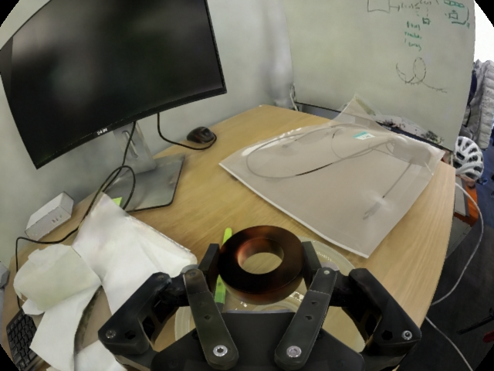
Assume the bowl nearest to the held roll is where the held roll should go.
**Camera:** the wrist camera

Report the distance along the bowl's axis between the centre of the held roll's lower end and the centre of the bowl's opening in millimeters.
Unclear when looking along the axis: about 13 to 32 mm. A side view would help.

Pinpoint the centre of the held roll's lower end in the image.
x=262, y=269

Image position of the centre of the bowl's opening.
x=274, y=316

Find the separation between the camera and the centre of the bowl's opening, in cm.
18.2 cm

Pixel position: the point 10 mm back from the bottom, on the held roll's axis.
x=261, y=261

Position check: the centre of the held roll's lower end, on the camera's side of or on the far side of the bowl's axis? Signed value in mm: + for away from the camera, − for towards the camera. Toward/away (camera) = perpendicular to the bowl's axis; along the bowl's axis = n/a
33.7

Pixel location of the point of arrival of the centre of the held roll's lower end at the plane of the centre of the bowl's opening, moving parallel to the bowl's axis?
x=265, y=282

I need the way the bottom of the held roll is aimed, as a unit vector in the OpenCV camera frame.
[0.15, 0.85, 0.50]

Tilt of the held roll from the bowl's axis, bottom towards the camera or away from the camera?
towards

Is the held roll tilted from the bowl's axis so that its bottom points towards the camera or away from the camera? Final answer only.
towards

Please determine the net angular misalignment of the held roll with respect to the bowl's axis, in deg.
9
